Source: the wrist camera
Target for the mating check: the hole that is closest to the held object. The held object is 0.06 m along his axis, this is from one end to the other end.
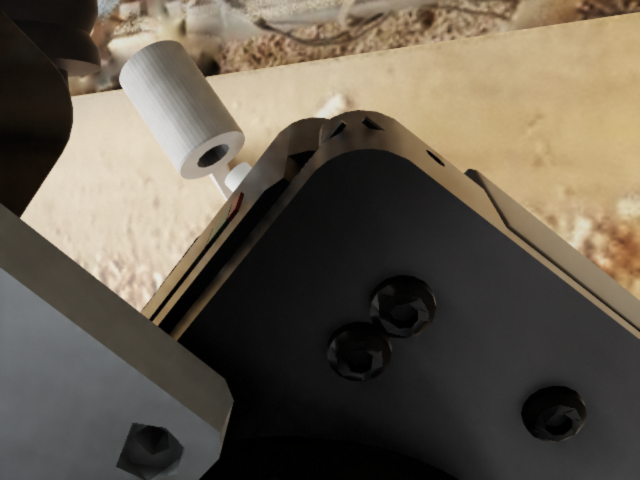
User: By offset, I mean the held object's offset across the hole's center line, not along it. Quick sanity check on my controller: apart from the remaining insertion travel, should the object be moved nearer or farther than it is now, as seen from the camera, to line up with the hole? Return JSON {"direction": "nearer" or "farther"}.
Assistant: {"direction": "nearer"}
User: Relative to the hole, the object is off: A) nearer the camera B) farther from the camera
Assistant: B
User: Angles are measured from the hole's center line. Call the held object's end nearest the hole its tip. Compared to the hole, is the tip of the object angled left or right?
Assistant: Left.
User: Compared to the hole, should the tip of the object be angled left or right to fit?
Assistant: Right.
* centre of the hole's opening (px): (213,156)
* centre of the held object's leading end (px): (236,173)
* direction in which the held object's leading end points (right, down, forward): [-0.69, -0.69, 0.21]
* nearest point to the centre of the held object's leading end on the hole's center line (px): (225,173)
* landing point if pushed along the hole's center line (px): (224,156)
